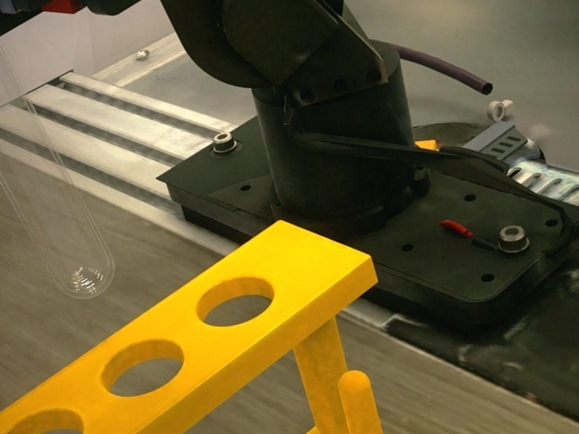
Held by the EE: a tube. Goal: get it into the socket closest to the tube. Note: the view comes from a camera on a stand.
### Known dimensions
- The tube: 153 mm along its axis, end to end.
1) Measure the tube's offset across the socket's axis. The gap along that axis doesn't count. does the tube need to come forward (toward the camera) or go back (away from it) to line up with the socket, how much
forward, 1.8 mm

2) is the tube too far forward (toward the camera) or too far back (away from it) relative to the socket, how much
too far back, 1.8 mm

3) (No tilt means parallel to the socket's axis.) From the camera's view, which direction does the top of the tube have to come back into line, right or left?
Right

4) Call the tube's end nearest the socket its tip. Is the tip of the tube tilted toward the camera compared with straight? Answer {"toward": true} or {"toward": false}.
{"toward": true}

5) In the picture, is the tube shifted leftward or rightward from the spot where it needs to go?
It's shifted leftward.
